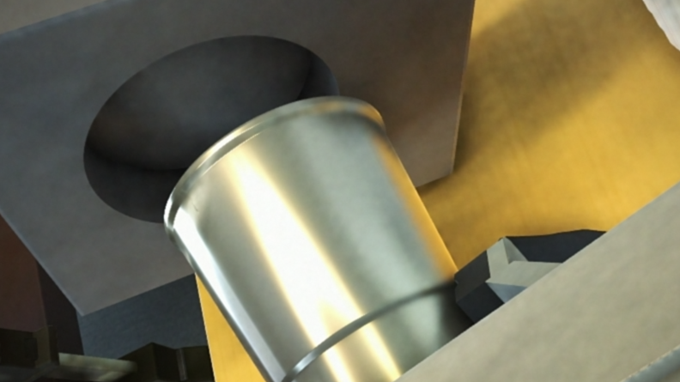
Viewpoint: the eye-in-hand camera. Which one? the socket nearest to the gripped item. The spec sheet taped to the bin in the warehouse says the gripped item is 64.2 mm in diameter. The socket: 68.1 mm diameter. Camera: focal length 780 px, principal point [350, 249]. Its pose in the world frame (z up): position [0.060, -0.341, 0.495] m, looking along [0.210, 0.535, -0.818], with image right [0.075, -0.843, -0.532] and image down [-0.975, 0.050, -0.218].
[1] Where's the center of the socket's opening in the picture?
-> [218, 140]

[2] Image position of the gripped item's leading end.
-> [277, 180]

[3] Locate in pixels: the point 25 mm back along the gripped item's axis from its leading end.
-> [321, 255]

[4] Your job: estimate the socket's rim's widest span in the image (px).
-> 267

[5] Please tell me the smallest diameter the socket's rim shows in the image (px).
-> 172

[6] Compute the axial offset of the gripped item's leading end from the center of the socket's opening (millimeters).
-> 11

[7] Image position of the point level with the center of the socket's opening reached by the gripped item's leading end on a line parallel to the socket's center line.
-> [263, 150]

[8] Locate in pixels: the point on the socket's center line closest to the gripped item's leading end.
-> [232, 172]

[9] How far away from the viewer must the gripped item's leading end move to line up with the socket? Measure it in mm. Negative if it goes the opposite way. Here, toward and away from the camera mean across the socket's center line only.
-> -11

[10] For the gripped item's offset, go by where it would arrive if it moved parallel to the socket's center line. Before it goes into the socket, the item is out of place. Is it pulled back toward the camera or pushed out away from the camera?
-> Pushed out

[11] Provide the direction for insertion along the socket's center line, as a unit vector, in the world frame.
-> [0.84, 0.55, 0.00]

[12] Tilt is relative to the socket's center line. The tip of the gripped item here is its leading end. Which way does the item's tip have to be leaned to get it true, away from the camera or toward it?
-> Away

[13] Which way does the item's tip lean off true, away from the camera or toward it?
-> Toward

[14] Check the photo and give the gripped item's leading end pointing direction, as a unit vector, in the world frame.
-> [0.82, 0.56, 0.13]

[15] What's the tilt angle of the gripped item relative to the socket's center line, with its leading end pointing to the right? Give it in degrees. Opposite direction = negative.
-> -5

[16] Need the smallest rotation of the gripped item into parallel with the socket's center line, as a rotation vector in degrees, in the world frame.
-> [-4, 6, -1]

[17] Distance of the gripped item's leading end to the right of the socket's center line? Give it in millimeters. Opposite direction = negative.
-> 10

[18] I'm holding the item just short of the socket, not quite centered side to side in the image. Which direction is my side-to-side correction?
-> Leftward.
